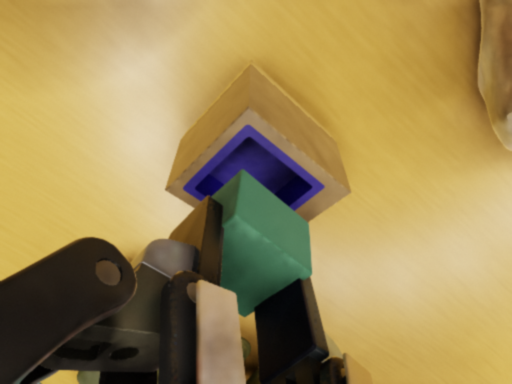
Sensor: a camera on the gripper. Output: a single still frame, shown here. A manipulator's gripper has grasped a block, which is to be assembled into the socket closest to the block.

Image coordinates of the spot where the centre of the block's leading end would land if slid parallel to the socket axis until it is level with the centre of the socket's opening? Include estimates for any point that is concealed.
(248, 187)
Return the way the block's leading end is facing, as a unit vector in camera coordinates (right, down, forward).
[0.03, -0.58, 0.81]
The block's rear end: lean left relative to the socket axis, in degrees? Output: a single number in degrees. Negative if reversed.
1
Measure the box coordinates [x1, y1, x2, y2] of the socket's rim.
[192, 135, 315, 230]
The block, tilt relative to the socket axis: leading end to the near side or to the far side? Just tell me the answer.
Far side
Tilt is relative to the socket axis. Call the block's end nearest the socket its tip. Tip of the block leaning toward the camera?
No
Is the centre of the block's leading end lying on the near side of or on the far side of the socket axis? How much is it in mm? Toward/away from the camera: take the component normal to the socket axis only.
0 mm
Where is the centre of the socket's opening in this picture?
(253, 188)
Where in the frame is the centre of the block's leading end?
(247, 221)
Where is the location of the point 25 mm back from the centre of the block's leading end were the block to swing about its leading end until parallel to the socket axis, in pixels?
(245, 276)
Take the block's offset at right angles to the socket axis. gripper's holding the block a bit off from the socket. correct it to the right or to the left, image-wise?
to the right
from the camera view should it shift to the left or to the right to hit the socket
to the right
